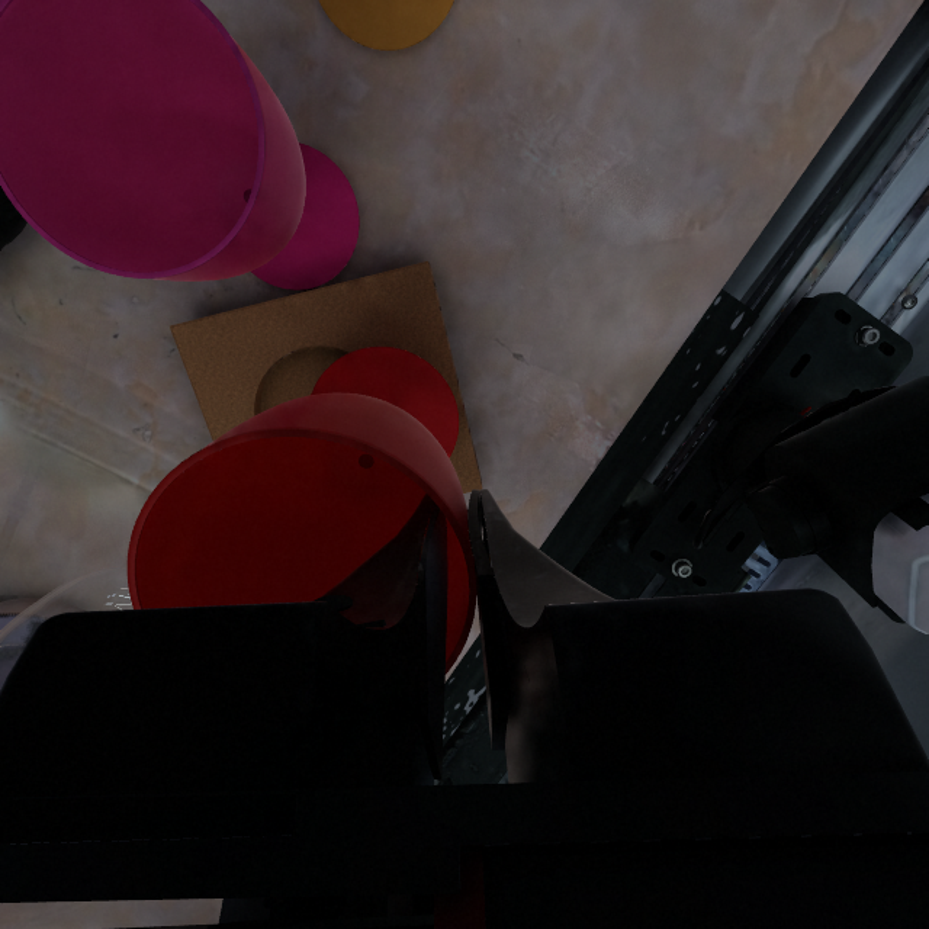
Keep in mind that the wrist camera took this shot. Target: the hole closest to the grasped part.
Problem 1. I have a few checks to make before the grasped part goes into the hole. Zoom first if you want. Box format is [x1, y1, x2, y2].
[190, 150, 690, 650]
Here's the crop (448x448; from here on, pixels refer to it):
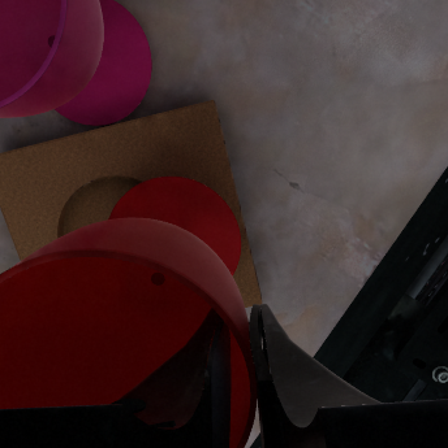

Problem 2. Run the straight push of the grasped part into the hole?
No. Tilt the grasped part's back end 2.5° up in the image, pivoting on its leading end. Shift the grasped part 3.95 cm left and 0.34 cm down in the image. Then slide it straight in.

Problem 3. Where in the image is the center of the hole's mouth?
(120, 239)

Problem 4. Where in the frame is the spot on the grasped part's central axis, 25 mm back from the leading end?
(168, 255)

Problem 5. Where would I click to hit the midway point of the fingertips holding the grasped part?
(239, 299)

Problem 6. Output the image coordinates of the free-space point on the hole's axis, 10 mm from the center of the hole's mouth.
(116, 242)

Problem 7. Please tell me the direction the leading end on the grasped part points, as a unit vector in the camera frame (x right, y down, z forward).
[-0.03, -0.32, 0.95]

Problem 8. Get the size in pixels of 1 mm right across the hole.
1.5

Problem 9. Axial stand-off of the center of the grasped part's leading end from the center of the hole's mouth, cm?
Can't tell exactly from this far: roughly 2.80 to 6.20 cm. A closer look would help.

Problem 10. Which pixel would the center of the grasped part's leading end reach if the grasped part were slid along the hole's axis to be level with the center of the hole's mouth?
(180, 233)

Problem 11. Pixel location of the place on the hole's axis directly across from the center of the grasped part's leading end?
(107, 249)
